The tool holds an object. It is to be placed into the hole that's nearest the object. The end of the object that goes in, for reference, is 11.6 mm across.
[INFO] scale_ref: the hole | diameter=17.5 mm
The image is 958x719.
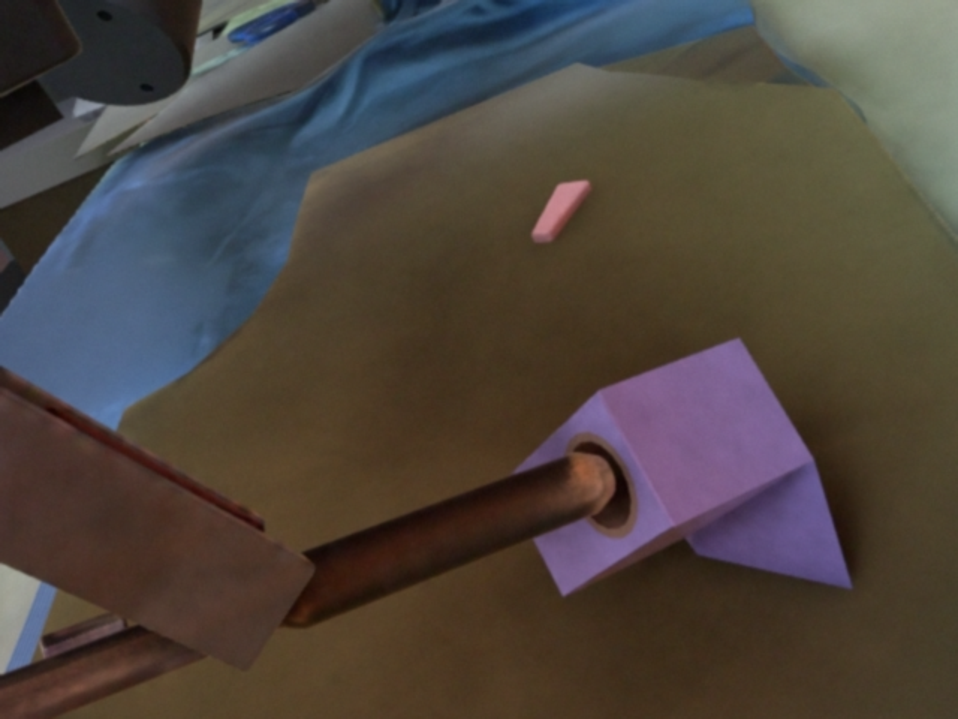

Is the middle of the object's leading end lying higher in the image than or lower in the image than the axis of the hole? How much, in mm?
Higher, 1.3 mm

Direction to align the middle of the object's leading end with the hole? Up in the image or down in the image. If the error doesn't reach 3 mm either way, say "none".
none

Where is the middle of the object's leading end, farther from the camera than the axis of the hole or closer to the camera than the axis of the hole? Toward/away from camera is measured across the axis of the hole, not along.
Closer

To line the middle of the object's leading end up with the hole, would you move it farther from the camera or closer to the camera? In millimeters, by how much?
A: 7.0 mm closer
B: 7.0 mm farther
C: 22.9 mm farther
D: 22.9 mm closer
B

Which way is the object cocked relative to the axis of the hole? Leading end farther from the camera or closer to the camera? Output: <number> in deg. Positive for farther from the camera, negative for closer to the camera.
-4.4

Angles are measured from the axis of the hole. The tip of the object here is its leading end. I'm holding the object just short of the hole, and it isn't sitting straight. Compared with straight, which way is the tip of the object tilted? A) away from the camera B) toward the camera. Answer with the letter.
B

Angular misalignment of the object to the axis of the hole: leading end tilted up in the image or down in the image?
Down

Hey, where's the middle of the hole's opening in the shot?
[599, 485]

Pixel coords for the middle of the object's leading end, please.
[602, 476]

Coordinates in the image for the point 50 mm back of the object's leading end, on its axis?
[350, 572]

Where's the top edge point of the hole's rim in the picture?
[580, 442]

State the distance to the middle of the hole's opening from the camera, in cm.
20.5 cm

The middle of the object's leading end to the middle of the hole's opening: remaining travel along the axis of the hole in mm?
3.3 mm

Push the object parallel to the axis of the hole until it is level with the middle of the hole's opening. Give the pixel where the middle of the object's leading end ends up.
[616, 470]

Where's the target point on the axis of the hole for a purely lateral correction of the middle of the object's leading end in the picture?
[586, 491]

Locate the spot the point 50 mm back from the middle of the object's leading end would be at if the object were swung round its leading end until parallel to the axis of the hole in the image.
[361, 579]
